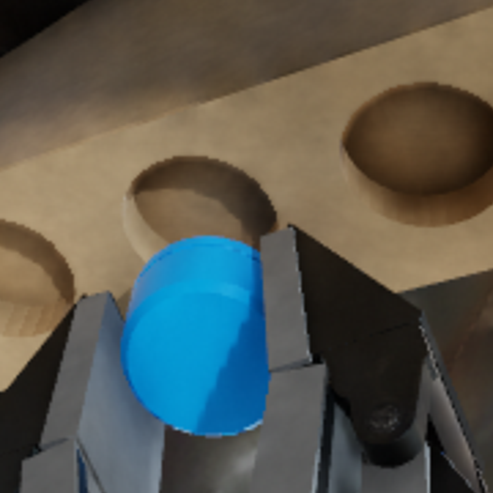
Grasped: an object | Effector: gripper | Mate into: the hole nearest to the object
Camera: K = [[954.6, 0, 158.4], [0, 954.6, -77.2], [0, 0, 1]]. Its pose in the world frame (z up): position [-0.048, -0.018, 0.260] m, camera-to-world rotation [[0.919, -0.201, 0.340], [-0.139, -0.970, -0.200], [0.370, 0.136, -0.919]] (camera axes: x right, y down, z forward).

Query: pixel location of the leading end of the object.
x=211, y=310

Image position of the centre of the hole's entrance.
x=199, y=223

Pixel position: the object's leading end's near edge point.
x=225, y=236

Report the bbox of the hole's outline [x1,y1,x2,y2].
[122, 156, 278, 286]

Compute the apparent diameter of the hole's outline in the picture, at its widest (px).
158

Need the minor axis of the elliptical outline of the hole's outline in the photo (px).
127

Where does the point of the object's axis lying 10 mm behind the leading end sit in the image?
x=208, y=344

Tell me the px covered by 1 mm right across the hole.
5.2

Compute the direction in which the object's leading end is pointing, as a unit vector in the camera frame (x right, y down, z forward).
[0.12, -0.19, 0.97]

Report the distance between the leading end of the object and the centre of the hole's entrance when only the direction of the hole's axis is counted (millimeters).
14.0

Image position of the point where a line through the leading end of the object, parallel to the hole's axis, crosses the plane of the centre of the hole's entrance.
x=220, y=258

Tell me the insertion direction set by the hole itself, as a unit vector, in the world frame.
[0.55, 0.14, -0.83]

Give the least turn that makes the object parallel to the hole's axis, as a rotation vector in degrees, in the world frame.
[8, -5, 4]

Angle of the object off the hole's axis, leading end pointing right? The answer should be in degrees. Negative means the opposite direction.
-2

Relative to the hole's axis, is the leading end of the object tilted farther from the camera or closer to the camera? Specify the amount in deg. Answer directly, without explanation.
10 degrees farther

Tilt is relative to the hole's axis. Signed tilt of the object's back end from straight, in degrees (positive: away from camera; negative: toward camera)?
-10°

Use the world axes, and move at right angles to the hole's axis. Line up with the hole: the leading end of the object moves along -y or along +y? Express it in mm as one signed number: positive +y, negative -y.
8.4

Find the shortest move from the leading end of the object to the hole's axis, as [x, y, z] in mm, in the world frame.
[-3.2, 8.4, -0.7]

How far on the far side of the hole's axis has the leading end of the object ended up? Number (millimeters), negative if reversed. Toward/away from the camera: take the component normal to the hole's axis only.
7.1

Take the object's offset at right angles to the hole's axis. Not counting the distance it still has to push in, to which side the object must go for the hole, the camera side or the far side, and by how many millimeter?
To the camera side, 7.1 mm.

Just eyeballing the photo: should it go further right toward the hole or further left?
It should go further left.
